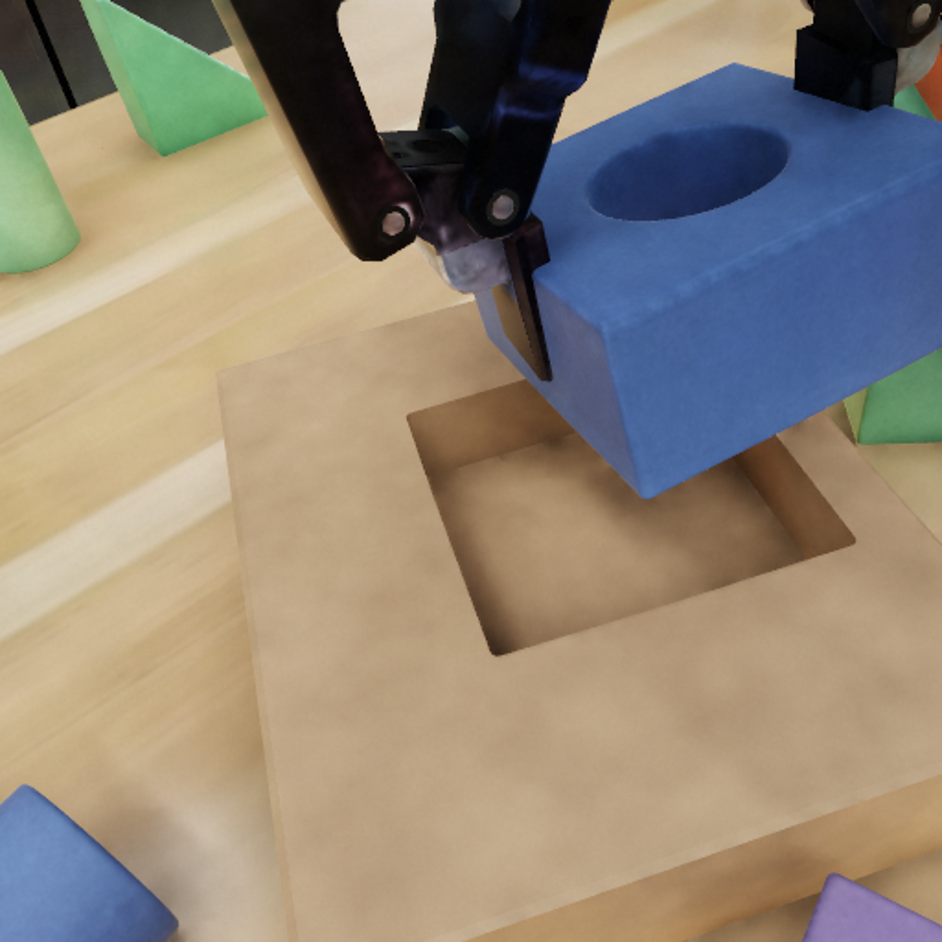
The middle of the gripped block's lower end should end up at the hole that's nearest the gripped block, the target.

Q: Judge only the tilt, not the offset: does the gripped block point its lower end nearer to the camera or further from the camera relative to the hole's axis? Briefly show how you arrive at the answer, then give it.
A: If it were straight, the gripped block would be seen about 53° from end-on
It's seen about 57° from end-on
Its top leans 57 - 53 = 4° further from the camera, so its lower end points nearer to the camera
Final answer: nearer

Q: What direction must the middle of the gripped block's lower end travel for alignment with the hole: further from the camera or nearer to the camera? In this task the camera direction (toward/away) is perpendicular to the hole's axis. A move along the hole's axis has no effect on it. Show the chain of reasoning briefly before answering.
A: Lower end at (706, 333), hole at (607, 471)
Gap along the axis ≈ 22.5 mm
Pushed straight in, it lands at (702, 411)
Its miss has a component of 59.1 px further from the camera
Scale that way ≈ 3.0 px/mm
Offset = 59.1 / 3.0 = 19.7 mm
Final answer: nearer

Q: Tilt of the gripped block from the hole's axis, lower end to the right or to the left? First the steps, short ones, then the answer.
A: Lower end at (706, 333)
30 mm back along its center line: (686, 207)
If it were straight, that would be at (712, 208)
The difference has a component of 26.1 px to the left
At about 5.27 px/mm, that's 26.1 / 5.27 = 5.0 mm
Its top leans asin(5.0 / 30) = 10° that way, so its lower end points to the right
Final answer: right

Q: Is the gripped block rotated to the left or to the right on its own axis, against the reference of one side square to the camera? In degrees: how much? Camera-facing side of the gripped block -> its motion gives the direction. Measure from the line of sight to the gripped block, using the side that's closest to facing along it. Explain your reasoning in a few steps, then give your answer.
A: Across its lower end, its midline runs from (553, 410) to (852, 260)
Square to the camera, that would run from (536, 365) to (893, 298)
So it's rolled about 28° to the right
Final answer: right, 28°

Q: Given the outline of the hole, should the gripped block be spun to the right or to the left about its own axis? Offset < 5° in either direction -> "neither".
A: left

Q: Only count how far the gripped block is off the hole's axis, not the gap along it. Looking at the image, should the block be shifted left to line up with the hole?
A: Yes

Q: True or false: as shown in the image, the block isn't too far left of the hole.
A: True
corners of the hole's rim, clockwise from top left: (403, 413), (692, 331), (863, 542), (492, 660)
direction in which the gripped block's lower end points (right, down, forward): [0.29, 0.74, 0.61]
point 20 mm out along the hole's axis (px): (604, 403)
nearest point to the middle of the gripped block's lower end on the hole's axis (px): (603, 393)
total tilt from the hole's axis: 10°
